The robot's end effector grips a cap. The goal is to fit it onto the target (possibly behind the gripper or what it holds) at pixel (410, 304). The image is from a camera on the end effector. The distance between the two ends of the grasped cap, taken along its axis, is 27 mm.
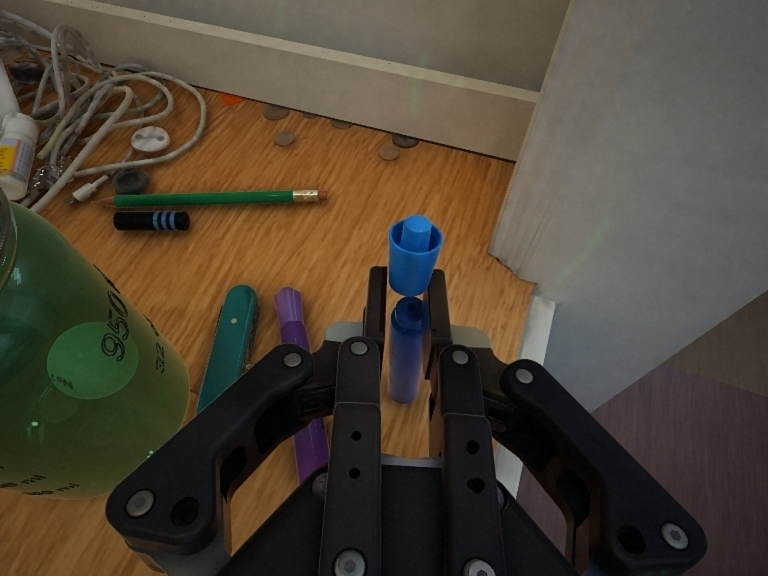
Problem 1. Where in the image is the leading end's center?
(408, 282)
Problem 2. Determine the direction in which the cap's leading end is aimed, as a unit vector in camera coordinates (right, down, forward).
[-0.07, 0.67, 0.73]
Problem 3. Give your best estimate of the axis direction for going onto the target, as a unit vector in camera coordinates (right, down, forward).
[0.00, 0.52, 0.85]
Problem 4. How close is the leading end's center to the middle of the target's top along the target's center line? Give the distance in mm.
19 mm
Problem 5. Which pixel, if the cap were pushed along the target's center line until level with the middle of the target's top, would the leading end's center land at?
(406, 308)
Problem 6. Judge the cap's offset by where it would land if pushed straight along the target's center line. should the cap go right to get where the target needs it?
yes
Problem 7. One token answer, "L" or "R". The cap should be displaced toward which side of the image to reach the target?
R
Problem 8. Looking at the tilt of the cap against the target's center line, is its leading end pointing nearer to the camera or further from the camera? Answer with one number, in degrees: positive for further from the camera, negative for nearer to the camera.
-11
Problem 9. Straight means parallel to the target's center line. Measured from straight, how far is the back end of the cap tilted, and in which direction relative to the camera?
11°, away from the camera
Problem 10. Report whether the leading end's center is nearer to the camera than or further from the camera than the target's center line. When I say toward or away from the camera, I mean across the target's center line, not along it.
nearer
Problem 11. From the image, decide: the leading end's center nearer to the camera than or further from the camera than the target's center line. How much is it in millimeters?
2 mm nearer
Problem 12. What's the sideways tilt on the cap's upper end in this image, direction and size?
Right, 3°
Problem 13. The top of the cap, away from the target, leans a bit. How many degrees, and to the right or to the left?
3° to the right
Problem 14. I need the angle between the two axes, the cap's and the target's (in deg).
12
